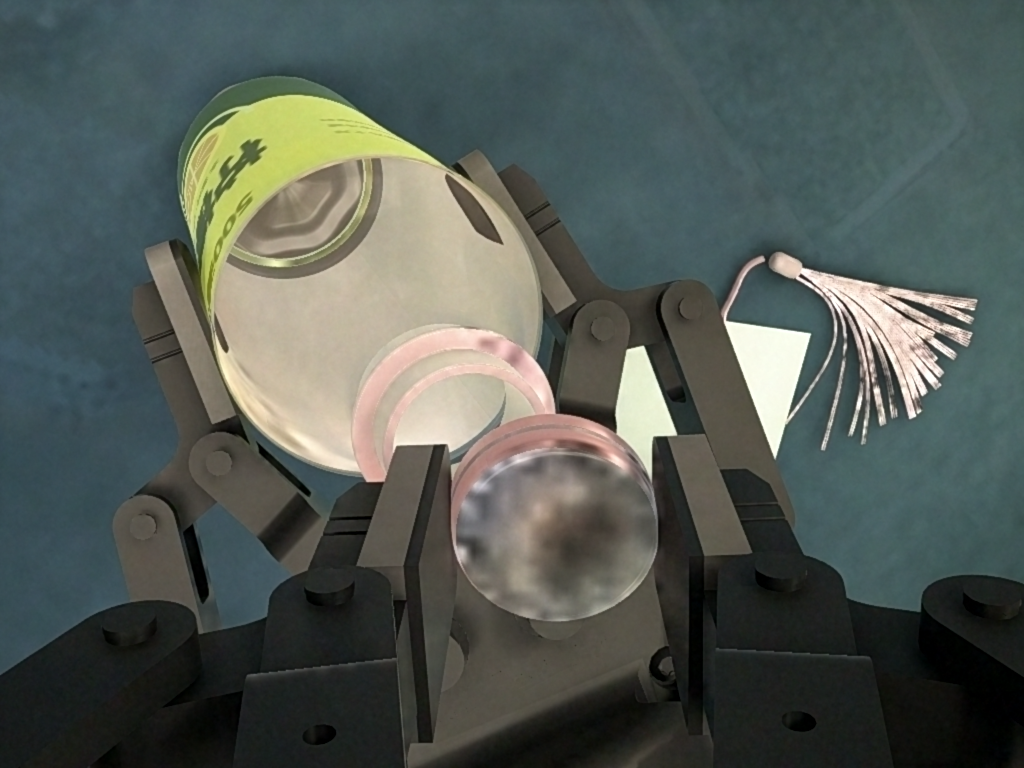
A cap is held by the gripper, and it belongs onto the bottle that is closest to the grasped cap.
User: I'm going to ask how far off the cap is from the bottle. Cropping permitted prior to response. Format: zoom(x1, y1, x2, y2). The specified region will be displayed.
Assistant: zoom(300, 200, 820, 720)
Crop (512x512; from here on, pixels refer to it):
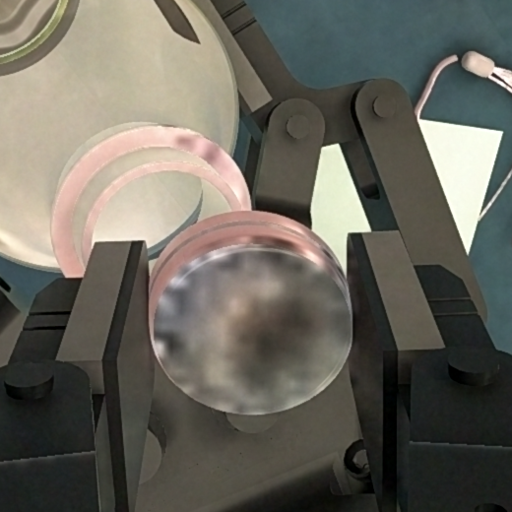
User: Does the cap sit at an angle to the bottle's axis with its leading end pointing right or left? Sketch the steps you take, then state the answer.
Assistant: Leading end at (247, 301)
10 mm back along its center line: (248, 338)
If it were straight, that would be at (268, 332)
The difference has a component of 19.2 px left
At about 7.31 px/mm, that's 19.2 / 7.31 = 2.6 mm
Its back end leans asin(2.6 / 10) = 15° that way, so its leading end points right
=> Right
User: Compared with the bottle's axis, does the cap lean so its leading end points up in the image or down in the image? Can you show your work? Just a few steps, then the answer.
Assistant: Leading end at (247, 301)
10 mm back along its center line: (248, 338)
If it were straight, that would be at (268, 332)
The difference has a component of 5.8 px down in the image
At about 6.84 px/mm, that's 5.8 / 6.84 = 0.8 mm
Its back end leans asin(0.8 / 10) = 5° that way, so its leading end points up in the image
=> Up
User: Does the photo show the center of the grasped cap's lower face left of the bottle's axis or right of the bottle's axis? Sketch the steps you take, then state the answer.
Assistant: Leading end at (247, 301), bottle at (165, 241)
Gap along the axis ≈ 12.1 mm
Pushed straight on, it lands at (225, 268)
Its miss has a component of 59.7 px right
Scale that way ≈ 6.59 px/mm
Offset = 59.7 / 6.59 = 9.1 mm
=> Right
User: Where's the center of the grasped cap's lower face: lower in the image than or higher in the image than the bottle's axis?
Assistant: Lower
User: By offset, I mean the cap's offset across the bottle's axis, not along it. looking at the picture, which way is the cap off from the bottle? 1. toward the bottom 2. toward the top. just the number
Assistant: 1
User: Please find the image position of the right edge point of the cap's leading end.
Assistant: (348, 304)
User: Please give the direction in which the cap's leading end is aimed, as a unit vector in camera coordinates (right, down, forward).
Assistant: [0.02, -0.40, 0.92]
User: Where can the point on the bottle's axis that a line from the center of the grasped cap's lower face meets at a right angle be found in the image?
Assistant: (184, 273)
